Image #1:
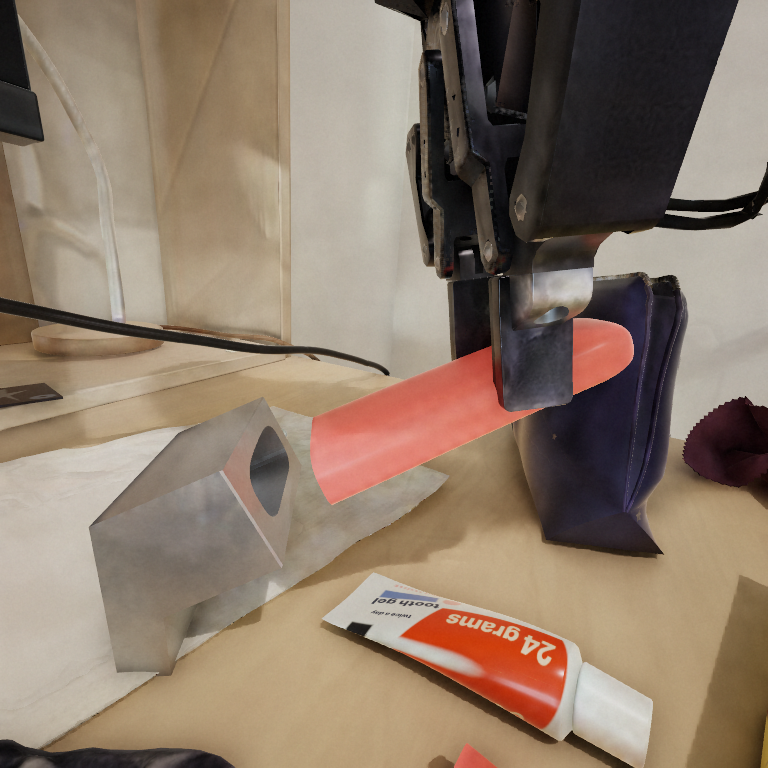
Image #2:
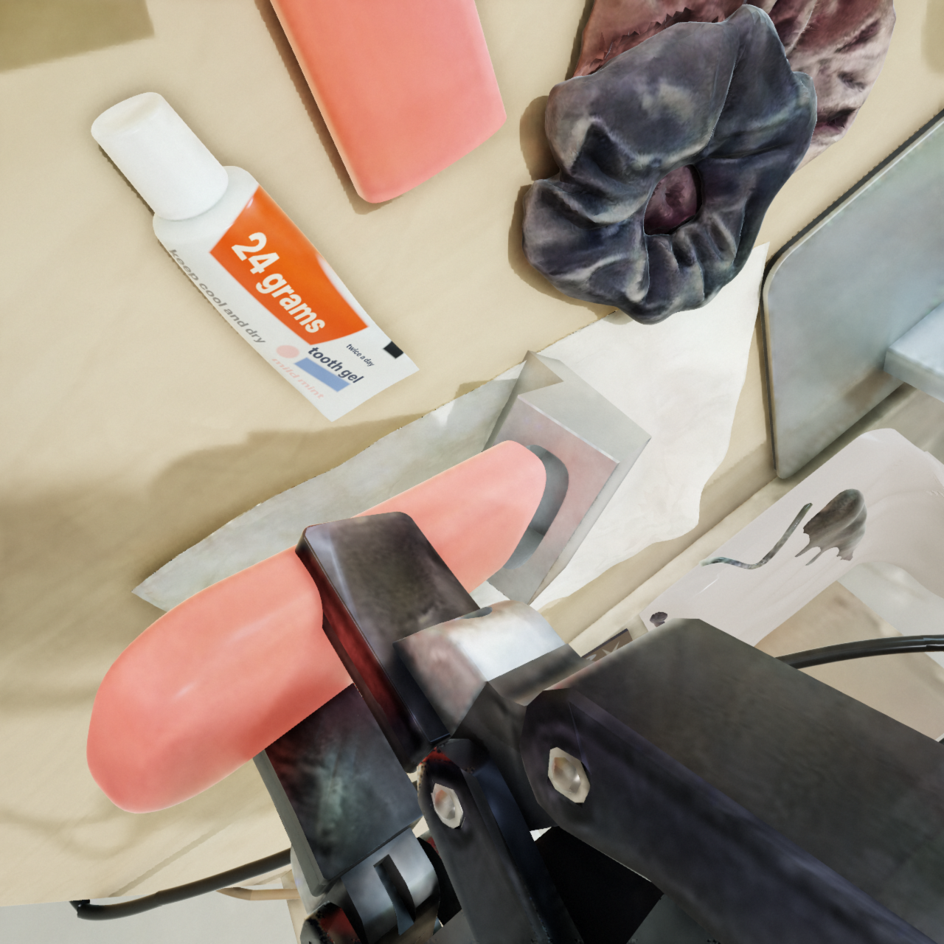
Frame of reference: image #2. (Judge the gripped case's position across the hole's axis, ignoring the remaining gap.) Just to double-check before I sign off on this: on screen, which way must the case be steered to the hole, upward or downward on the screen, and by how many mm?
Downward, 6.0 mm
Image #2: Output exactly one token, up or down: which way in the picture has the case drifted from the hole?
up
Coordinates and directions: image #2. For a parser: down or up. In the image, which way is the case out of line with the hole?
up
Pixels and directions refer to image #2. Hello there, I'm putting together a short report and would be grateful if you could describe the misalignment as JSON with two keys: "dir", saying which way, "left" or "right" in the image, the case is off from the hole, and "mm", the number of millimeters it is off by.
{"dir": "right", "mm": 1.5}
